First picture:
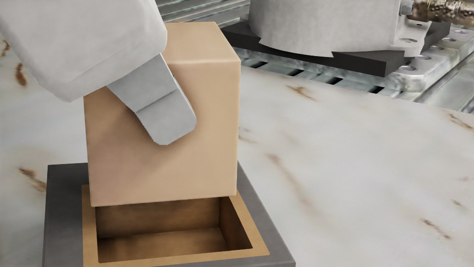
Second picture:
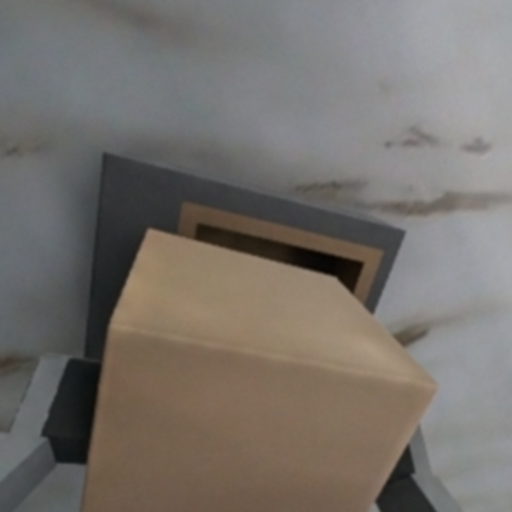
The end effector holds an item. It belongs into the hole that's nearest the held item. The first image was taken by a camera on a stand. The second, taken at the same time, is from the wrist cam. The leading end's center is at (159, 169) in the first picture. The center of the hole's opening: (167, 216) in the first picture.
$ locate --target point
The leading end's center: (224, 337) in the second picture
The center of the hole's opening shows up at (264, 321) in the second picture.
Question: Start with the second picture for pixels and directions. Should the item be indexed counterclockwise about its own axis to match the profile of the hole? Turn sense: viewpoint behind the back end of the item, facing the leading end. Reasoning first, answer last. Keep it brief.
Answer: Across its leading end, its midline runs from (131, 319) to (306, 353)
Matched to the hole, that would run from (130, 322) to (307, 350)
So it's rolled about 2° clockwise
=> Yes
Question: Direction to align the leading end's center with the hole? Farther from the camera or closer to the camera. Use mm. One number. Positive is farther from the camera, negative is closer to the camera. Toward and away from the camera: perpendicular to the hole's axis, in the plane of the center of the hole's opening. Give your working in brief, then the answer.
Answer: The second picture: leading end at (224, 337), hole at (264, 321)
The first picture: leading end at (159, 169), hole at (167, 216)
Let g be the gap along the axis, d the offset away from the second picture's camera, and s the offset to the right in the second picture
s ≈ -15.0 mm
In the second picture it looks 1.0 mm out along the axis: 0.44 g + 0.89 d + 0.1 s = 1.0
In the first picture it looks 21.4 mm out along the axis: 0.87 g - 0.26 d - 0.42 s = 21.4
Solving: g = 15.9 mm, d = -5.0 mm
=> 5.0
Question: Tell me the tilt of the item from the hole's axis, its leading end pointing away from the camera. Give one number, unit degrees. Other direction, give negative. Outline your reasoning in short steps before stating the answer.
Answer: If it were straight, the item would be seen about 28° from end-on
It's seen about 29° from end-on
Its back end leans 29 - 28 = 1° farther from the camera, so its leading end points closer to the camera
=> -1
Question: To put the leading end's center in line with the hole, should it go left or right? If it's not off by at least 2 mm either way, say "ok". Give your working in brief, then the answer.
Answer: Leading end at (224, 337), hole at (264, 321)
Gap along the axis ≈ 15.9 mm
Pushed straight in, it lands at (222, 317)
Its miss has a component of 39.6 px left
Scale that way ≈ 2.64 px/mm
Offset = 39.6 / 2.64 = 15.0 mm
=> Right
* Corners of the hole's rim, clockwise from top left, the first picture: (92, 189), (221, 180), (253, 248), (98, 263)
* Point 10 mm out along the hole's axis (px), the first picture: (167, 196)
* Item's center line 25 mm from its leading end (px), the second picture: (229, 381)
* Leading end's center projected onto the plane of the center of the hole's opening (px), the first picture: (159, 200)
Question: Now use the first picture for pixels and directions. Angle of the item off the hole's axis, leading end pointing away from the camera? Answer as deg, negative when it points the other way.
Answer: 1
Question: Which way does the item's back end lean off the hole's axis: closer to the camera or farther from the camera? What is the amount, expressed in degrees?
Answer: 1 deg closer
